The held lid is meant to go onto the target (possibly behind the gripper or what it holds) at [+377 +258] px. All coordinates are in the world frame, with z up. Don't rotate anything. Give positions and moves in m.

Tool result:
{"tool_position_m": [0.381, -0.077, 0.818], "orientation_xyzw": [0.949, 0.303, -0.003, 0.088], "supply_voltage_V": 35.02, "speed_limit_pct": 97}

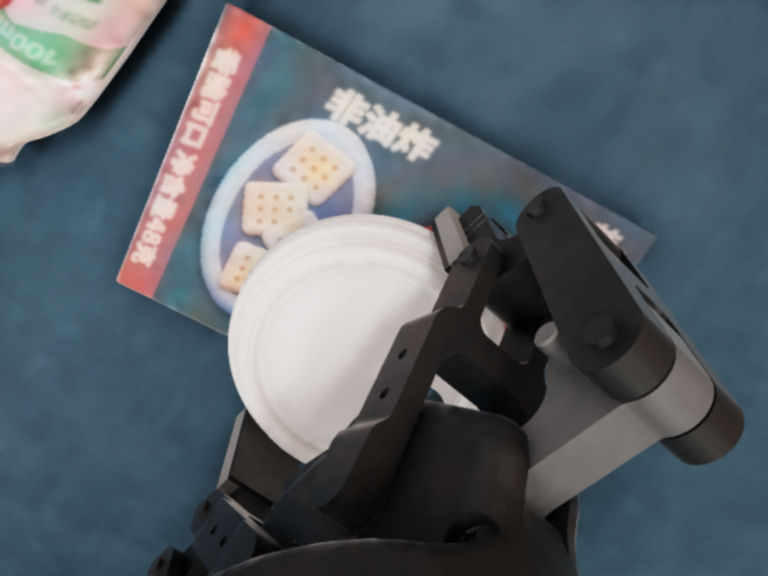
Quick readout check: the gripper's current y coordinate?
-0.077 m
